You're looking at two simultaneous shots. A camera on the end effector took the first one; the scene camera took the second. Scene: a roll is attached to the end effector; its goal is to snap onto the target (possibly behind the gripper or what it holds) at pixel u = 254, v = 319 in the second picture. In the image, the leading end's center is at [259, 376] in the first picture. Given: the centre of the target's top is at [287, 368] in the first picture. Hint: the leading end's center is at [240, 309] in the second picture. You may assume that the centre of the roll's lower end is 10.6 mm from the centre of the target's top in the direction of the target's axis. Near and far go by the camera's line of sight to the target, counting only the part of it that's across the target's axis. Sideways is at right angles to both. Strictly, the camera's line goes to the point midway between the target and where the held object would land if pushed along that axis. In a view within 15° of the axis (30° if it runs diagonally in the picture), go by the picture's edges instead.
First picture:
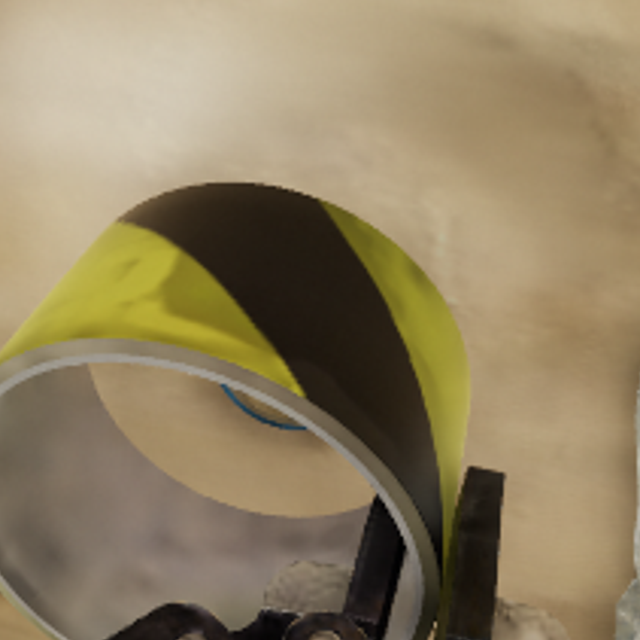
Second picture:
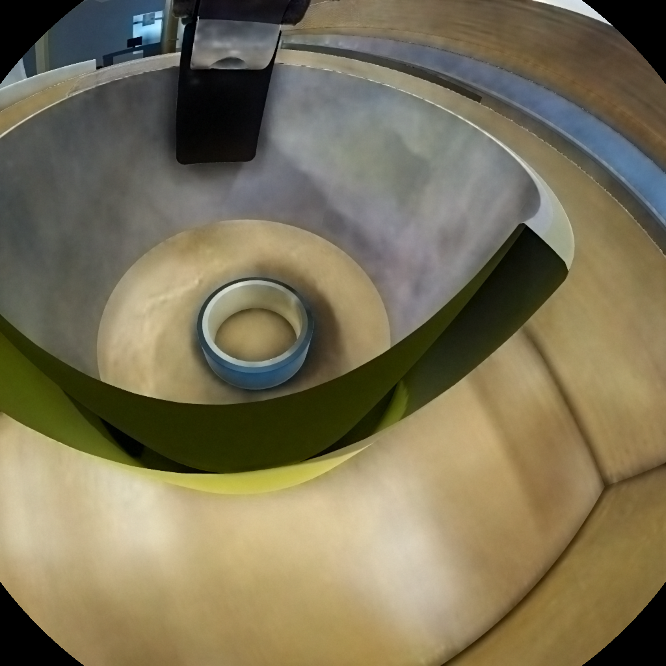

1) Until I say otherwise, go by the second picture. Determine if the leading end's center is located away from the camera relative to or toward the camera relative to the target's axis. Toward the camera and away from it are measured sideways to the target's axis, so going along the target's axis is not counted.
Toward
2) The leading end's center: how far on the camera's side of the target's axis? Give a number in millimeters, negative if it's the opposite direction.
4.4
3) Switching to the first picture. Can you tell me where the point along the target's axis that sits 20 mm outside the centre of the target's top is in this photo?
[264, 424]
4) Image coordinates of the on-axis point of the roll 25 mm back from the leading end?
[223, 454]
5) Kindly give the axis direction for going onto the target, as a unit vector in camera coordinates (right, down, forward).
[0.18, -0.55, 0.82]
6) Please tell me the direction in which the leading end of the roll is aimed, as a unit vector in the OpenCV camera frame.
[0.18, -0.55, 0.81]
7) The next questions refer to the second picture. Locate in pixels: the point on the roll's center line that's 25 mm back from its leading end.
[235, 227]
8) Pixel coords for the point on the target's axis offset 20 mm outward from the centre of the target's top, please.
[253, 268]
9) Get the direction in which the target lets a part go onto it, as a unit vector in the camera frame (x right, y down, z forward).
[-0.20, 0.55, 0.81]
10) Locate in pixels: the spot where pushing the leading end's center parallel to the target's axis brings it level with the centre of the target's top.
[242, 332]
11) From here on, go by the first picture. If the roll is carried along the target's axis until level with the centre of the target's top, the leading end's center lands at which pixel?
[271, 348]
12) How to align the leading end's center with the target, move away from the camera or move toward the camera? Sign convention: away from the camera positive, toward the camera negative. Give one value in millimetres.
3.2
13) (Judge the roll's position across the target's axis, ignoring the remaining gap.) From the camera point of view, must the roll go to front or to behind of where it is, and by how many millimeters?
To behind, 3.2 mm
